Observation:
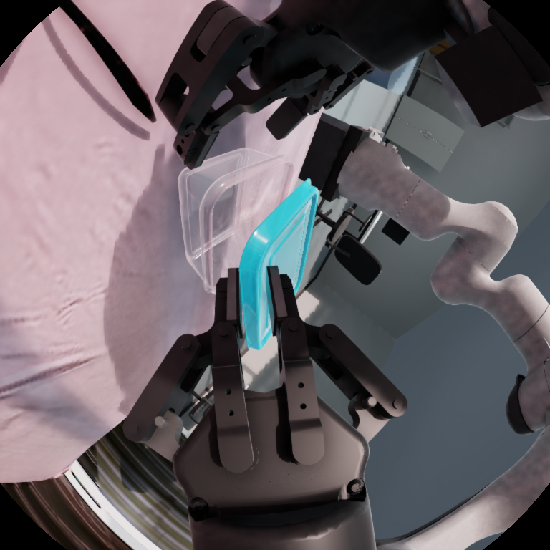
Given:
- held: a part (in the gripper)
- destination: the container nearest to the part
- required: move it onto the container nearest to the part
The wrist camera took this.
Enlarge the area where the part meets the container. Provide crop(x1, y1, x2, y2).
crop(120, 110, 410, 400)
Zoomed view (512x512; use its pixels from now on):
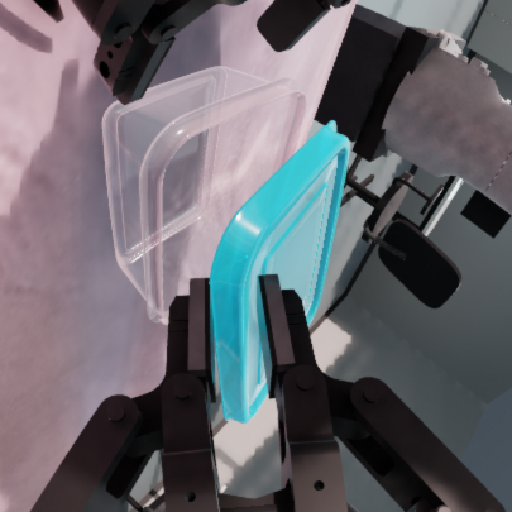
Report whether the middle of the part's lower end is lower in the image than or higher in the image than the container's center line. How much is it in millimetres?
Lower, 13.8 mm
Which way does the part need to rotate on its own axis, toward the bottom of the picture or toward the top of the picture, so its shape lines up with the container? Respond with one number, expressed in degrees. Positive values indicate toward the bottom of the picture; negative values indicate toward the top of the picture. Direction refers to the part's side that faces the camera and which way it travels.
-1
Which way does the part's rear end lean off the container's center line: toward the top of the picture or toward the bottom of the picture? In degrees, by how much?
Up, 14°
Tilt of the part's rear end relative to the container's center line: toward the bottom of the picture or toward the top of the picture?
Up
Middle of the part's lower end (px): [277, 286]
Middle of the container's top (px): [230, 217]
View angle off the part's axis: 74°
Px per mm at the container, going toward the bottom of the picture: 1.9
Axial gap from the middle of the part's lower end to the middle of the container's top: 43.1 mm
